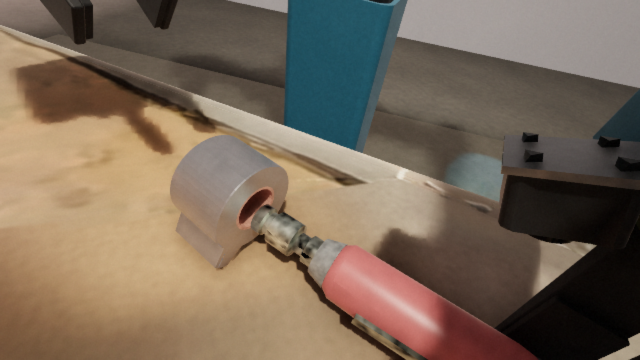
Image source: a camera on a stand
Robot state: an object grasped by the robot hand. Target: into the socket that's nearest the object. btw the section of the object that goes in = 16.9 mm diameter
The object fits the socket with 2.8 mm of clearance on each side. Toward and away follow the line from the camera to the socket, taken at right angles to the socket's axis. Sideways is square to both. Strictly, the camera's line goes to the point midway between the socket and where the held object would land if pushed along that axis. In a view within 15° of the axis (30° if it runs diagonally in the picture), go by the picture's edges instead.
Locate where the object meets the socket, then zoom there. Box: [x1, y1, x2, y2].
[180, 140, 340, 300]
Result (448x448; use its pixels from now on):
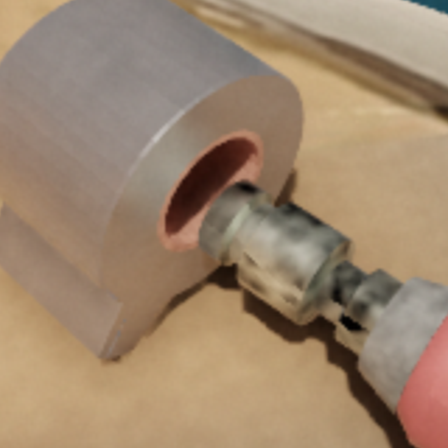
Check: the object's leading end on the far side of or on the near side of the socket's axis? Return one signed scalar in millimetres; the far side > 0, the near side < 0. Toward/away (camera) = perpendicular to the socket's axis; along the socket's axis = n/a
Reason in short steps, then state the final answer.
Leading end at (222, 212), socket at (214, 191)
Gap along the axis ≈ 1.8 mm
Pushed straight in, it lands at (215, 207)
Its miss has a component of 11.1 px to the far side
Scale that way ≈ 2.61 px/mm
Offset = 11.1 / 2.61 = 4.3 mm
Answer: 4.3
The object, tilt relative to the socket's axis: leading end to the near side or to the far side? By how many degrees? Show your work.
If it were straight, the object would be seen about 63° from end-on
It's seen about 65° from end-on
Its back end leans 65 - 63 = 2° to the far side, so its leading end points to the near side
Answer: near side, 2°
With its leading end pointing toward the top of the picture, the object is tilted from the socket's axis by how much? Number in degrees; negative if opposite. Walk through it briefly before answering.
Leading end at (222, 212)
30 mm back along its center line: (355, 300)
If it were straight, that would be at (347, 309)
The difference has a component of 10.8 px toward the top of the picture
At about 6.03 px/mm, that's 10.8 / 6.03 = 1.8 mm
Its back end leans asin(1.8 / 30) = 3° that way, so its leading end points toward the bottom of the picture
Answer: -3
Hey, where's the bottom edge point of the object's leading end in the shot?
(197, 247)
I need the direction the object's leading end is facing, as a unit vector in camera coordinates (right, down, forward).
[-0.83, -0.46, 0.32]
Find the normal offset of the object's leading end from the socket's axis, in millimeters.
4.7 mm
